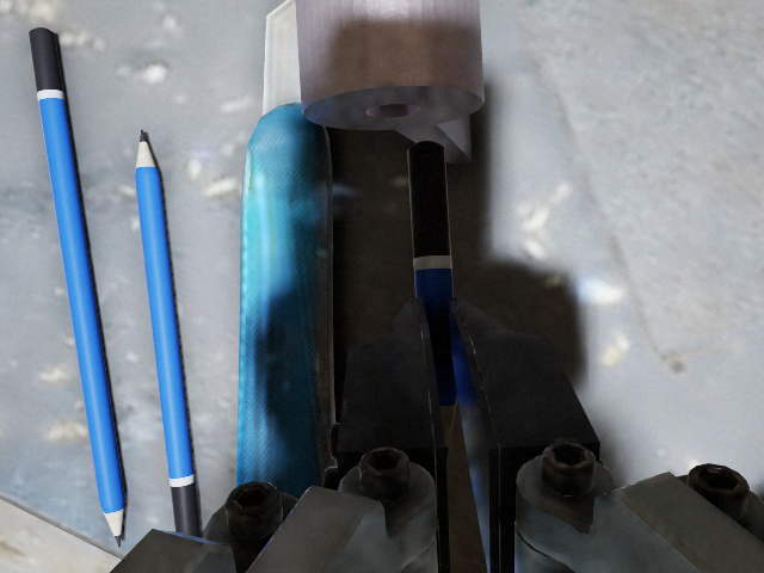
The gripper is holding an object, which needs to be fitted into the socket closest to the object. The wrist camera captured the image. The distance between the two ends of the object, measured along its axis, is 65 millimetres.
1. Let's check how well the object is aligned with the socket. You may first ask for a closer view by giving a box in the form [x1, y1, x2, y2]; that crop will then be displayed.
[320, 20, 580, 280]
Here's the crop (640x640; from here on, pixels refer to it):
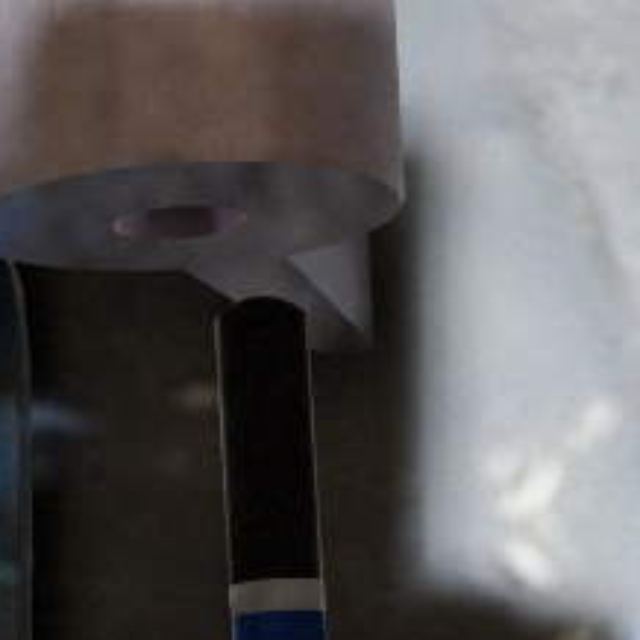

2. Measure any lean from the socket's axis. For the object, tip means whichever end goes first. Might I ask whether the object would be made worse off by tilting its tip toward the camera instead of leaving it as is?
No

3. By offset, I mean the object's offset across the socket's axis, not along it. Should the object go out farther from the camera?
No

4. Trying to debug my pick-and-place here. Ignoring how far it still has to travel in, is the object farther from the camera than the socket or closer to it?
Farther

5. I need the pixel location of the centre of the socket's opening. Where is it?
(179, 223)

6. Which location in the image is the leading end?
(259, 300)

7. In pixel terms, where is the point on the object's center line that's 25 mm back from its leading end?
(277, 602)

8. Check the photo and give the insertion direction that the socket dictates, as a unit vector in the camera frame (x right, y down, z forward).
[-0.05, -1.00, -0.03]

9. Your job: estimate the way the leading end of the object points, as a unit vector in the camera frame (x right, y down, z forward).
[-0.05, -1.00, 0.08]

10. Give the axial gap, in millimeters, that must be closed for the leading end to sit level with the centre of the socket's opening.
5.9 mm

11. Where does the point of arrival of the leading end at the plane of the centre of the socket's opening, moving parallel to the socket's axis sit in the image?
(255, 227)
